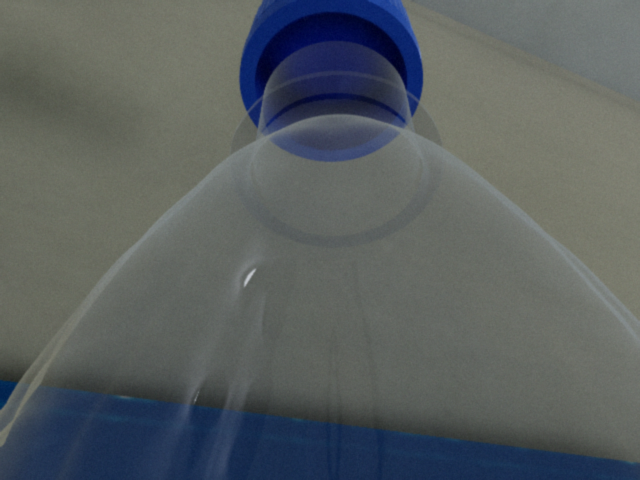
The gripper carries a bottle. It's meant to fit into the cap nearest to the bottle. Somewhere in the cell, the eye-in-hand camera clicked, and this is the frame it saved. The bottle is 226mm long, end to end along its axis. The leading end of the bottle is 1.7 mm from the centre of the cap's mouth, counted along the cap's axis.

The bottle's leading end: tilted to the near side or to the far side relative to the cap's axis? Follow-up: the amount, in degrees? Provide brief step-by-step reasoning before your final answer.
If it were straight, the bottle would be seen about 32° from end-on
It's seen about 31° from end-on
Its rear end leans 32 - 31 = 1° to the near side, so its leading end points to the far side
Answer: Far side, 1 degree
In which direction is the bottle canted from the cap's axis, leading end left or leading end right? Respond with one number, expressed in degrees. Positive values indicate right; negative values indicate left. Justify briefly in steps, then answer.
Leading end at (334, 111)
50 mm back along its center line: (342, 361)
If it were straight, that would be at (335, 364)
The difference has a component of 6.4 px right
At about 9.35 px/mm, that's 6.4 / 9.35 = 0.7 mm
Its rear end leans asin(0.7 / 50) = 1° that way, so its leading end points left
Answer: -1
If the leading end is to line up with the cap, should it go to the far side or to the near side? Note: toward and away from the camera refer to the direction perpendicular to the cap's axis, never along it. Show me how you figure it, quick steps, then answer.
Leading end at (334, 111), cap at (330, 88)
Gap along the axis ≈ 1.7 mm
Pushed straight in, it lands at (334, 105)
Its miss has a component of 17.5 px to the far side
Scale that way ≈ 5.13 px/mm
Offset = 17.5 / 5.13 = 3.4 mm
Answer: Near side
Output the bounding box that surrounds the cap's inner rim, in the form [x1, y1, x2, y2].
[254, 11, 406, 150]
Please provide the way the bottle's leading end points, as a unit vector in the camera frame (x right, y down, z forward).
[0.00, -0.71, 0.71]
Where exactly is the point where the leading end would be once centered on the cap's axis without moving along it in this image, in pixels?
(330, 93)
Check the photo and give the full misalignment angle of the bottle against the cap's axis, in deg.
1 degree
